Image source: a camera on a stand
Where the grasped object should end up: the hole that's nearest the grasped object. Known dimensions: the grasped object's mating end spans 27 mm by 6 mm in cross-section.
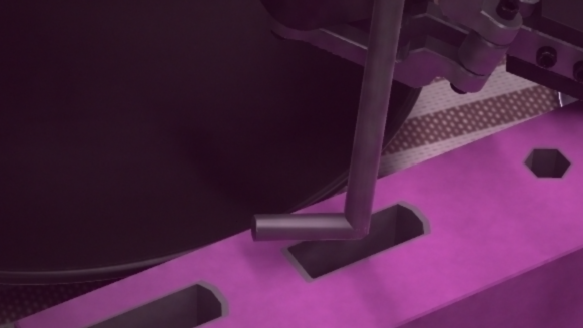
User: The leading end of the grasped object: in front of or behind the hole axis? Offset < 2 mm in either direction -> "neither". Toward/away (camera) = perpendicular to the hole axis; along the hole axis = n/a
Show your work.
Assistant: Leading end at (309, 237), hole at (358, 239)
Gap along the axis ≈ 5.9 mm
Pushed straight in, it lands at (308, 254)
Its miss has a component of 18.5 px toward the viewer
Scale that way ≈ 3.03 px/mm
Offset = 18.5 / 3.03 = 6.1 mm
Answer: In front
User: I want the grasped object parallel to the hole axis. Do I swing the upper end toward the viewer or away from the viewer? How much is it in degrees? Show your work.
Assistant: If it were straight, the grasped object would be seen about 45° from end-on
It's seen about 54° from end-on
Its upper end leans 54 - 45 = 9° away from the viewer, so its leading end points toward the viewer
Answer: Toward, 9°
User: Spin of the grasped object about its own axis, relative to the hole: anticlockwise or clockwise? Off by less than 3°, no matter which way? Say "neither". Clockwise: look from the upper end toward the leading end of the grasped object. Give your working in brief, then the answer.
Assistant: Across its leading end, its midline runs from (252, 238) to (366, 235)
Matched to the hole, that would run from (259, 250) to (358, 223)
So it's rolled about 21° clockwise
Answer: Clockwise
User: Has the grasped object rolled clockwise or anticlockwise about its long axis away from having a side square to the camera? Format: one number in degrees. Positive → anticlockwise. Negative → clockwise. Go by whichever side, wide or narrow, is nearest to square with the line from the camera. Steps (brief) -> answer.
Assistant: Across its leading end, its midline runs from (252, 238) to (366, 235)
Square to the camera, that would run from (251, 229) to (367, 244)
So it's rolled about 15° anticlockwise
Answer: 15
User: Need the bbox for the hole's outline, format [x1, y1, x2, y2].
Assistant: [289, 204, 423, 278]
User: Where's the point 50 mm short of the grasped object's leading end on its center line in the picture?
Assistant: (334, 53)
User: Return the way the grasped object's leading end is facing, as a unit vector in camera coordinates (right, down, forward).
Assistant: [-0.13, 0.81, 0.58]
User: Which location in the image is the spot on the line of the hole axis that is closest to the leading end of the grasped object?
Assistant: (360, 221)
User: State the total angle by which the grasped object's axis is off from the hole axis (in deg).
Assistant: 10°
